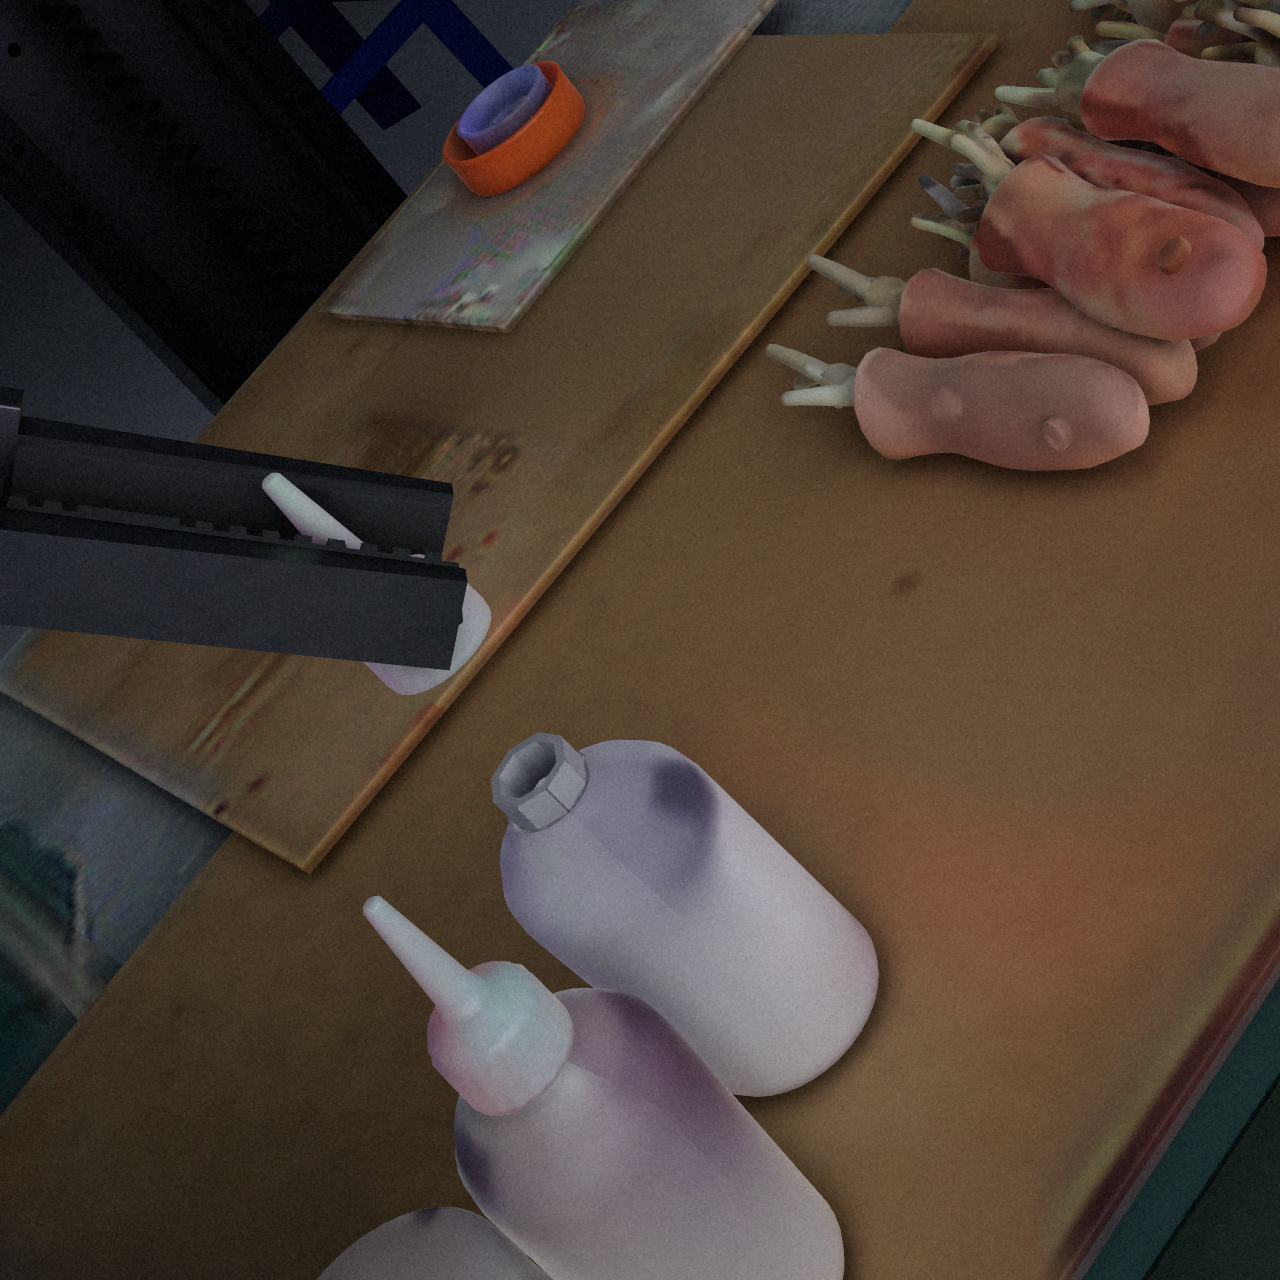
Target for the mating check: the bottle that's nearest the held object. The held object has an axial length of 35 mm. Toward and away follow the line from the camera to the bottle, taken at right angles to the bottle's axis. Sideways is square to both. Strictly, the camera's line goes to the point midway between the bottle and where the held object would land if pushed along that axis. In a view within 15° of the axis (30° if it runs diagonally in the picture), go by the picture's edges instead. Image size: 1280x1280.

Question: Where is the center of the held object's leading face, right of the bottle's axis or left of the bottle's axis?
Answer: right
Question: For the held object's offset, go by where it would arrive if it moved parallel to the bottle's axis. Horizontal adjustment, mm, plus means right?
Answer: -3.1 mm
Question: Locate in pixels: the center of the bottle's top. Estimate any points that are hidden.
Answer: (527, 768)
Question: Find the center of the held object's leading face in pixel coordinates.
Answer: (443, 649)
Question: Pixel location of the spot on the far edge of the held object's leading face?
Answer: (420, 626)
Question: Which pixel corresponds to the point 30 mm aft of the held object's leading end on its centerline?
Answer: (295, 501)
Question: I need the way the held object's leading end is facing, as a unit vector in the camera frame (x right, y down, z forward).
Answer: [0.56, 0.61, 0.57]
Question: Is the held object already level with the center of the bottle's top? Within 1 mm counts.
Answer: no
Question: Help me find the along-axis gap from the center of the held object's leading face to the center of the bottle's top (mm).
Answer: 22.8 mm
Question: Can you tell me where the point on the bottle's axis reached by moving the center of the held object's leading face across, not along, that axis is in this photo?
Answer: (425, 664)
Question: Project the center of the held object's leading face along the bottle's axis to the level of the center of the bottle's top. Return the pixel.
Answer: (544, 753)
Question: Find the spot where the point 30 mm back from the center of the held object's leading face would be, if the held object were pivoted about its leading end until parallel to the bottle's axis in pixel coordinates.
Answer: (297, 498)
